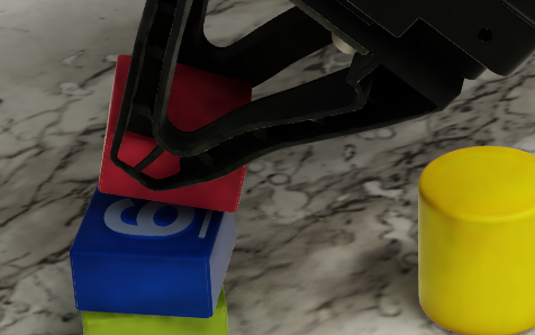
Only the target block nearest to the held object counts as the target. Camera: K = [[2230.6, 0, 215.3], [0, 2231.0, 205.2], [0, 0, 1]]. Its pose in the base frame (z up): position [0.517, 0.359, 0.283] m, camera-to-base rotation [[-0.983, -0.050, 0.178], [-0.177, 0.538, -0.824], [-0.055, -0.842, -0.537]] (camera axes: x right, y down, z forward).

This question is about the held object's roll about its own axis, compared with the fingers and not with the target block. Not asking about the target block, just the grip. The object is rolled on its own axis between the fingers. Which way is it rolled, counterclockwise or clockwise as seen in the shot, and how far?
Counterclockwise, 10°
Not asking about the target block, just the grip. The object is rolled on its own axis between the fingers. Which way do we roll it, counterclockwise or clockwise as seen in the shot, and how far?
Clockwise, 10°
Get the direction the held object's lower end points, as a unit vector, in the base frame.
[0.23, -0.05, -0.97]
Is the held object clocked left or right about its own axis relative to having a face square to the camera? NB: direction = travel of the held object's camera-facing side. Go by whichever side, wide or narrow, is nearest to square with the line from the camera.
Right
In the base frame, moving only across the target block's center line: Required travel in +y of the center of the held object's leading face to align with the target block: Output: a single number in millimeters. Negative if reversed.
13.5
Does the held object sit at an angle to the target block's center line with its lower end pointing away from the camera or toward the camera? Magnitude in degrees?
Away, 6°
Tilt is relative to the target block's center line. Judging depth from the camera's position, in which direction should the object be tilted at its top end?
Away from the camera's position
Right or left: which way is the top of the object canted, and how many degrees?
Right, 12 degrees
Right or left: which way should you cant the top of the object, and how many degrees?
Left, 12 degrees
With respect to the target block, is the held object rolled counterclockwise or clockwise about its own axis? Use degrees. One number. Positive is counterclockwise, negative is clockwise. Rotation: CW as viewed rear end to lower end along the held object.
8
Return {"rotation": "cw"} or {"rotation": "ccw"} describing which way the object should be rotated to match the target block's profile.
{"rotation": "cw"}
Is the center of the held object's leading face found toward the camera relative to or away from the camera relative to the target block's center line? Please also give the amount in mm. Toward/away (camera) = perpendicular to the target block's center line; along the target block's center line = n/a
Away, 12.7 mm
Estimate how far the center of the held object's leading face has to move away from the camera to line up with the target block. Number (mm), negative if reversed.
-12.7
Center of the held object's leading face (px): (171, 161)
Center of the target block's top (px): (152, 215)
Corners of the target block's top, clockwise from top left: (99, 173), (234, 180), (208, 259), (66, 251)
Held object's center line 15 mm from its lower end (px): (181, 104)
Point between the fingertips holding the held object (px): (152, 126)
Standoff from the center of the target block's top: 5.1 mm
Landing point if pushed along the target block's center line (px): (172, 181)
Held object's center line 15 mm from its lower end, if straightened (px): (166, 100)
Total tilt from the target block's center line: 14°
